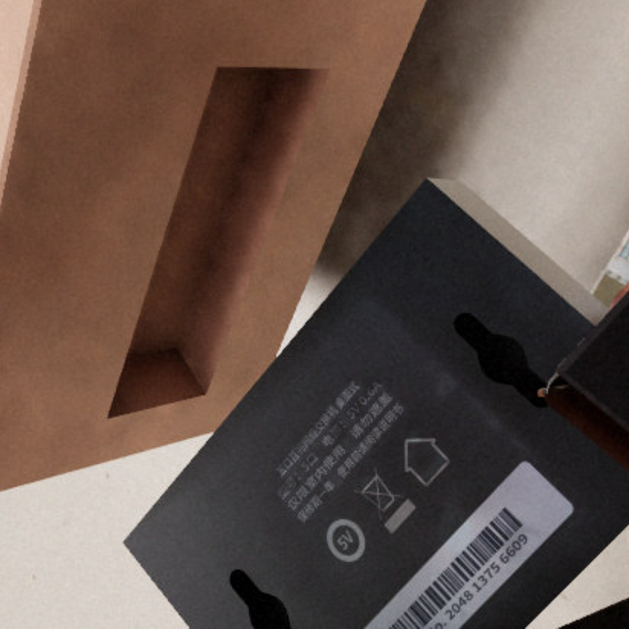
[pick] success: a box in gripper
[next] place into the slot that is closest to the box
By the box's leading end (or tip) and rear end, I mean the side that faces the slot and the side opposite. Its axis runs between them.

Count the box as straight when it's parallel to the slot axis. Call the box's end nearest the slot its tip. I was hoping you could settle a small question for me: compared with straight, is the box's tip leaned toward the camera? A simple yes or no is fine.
Yes
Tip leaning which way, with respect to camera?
Toward the camera.
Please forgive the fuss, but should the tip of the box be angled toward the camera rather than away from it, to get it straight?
No
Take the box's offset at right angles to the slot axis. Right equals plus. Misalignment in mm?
1 mm
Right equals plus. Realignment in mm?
-1 mm
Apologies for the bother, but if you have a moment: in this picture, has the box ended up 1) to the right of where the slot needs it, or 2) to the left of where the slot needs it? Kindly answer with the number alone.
1
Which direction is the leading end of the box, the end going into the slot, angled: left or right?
left
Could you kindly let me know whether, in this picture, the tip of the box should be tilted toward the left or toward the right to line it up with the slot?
The tip should be tilted toward the right.
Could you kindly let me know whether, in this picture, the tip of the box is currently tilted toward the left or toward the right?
The tip is tilted toward the left.
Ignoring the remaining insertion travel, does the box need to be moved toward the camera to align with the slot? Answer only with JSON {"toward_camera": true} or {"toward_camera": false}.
{"toward_camera": true}
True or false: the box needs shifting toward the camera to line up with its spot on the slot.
True
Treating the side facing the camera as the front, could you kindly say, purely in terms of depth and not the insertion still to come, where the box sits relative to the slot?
Behind it
